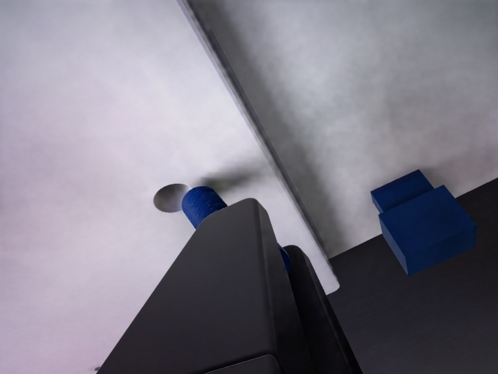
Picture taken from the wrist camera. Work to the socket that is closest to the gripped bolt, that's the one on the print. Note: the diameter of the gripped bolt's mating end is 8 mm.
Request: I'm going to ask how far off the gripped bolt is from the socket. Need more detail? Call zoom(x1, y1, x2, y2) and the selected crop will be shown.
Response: zoom(140, 130, 270, 260)
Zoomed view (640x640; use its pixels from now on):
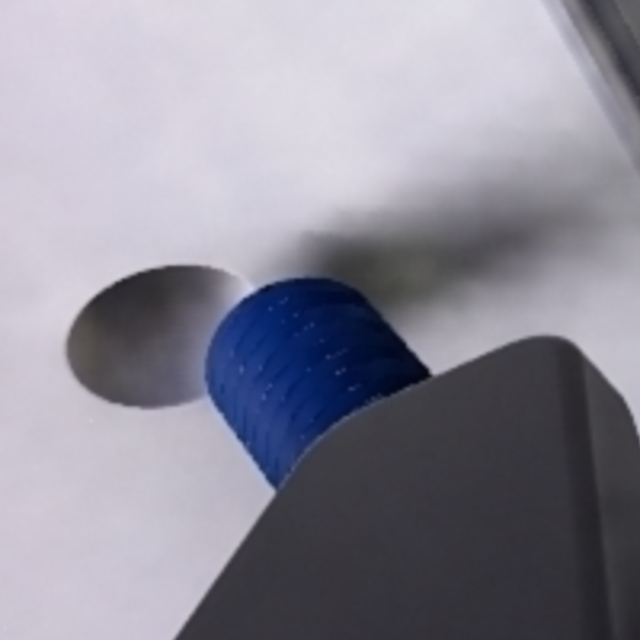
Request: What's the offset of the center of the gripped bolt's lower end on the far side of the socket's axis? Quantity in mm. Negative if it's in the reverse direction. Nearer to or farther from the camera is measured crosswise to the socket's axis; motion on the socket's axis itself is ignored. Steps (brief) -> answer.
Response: Leading end at (290, 352), socket at (169, 340)
Gap along the axis ≈ 3.7 mm
Pushed straight in, it lands at (274, 294)
Its miss has a component of 18.4 px towards the camera
Scale that way ≈ 15.22 px/mm
Offset = 18.4 / 15.22 = 1.2 mm
Answer: -1.2
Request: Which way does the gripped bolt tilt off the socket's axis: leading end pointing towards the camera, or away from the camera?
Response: Away
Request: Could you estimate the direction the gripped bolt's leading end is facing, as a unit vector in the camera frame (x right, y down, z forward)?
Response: [-0.45, -0.43, 0.79]
